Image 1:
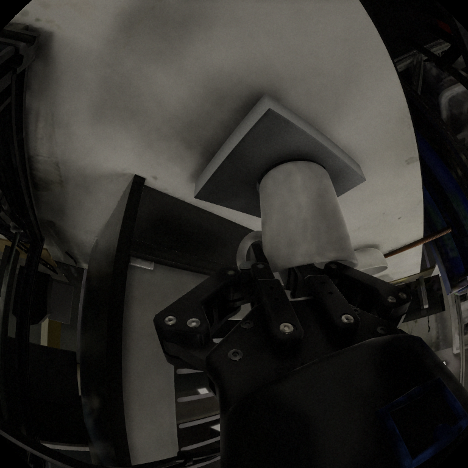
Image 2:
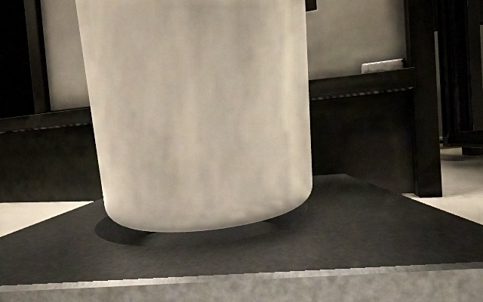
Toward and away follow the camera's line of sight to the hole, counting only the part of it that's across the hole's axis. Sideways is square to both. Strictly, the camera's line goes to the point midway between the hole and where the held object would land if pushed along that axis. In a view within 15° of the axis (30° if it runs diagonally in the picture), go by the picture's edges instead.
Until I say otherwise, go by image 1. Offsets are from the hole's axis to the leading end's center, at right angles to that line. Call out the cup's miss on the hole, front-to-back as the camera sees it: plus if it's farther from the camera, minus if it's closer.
-5.1 mm

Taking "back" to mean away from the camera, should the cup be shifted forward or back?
back

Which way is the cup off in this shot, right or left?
It's off to the right.

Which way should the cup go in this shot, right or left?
It should go left.

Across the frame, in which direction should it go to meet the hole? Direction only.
left
